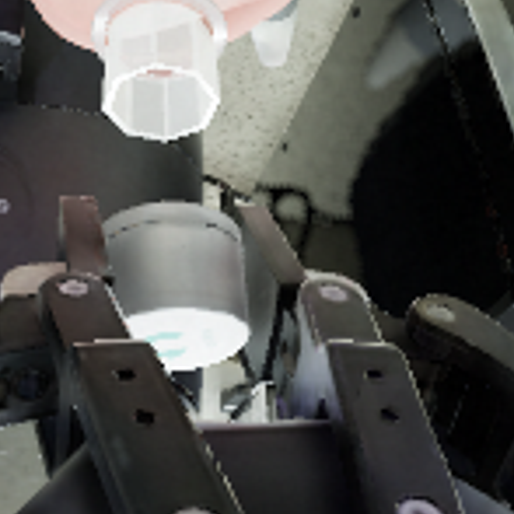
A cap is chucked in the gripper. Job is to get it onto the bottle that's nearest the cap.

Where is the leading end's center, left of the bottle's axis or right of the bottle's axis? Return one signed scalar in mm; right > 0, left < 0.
+0.5
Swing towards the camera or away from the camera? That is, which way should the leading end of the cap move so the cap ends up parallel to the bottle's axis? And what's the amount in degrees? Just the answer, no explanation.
1° away
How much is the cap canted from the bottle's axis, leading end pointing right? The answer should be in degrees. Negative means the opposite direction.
-4
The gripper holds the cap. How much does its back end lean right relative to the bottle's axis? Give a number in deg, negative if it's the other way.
+4
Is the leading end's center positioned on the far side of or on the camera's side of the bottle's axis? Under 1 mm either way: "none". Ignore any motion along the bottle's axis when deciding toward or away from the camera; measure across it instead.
far side
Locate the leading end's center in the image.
(165, 242)
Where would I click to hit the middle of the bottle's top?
(161, 104)
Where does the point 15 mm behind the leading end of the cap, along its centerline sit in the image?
(171, 306)
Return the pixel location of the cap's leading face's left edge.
(90, 247)
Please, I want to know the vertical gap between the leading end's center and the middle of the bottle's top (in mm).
32.2
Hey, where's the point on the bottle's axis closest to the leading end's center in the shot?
(163, 224)
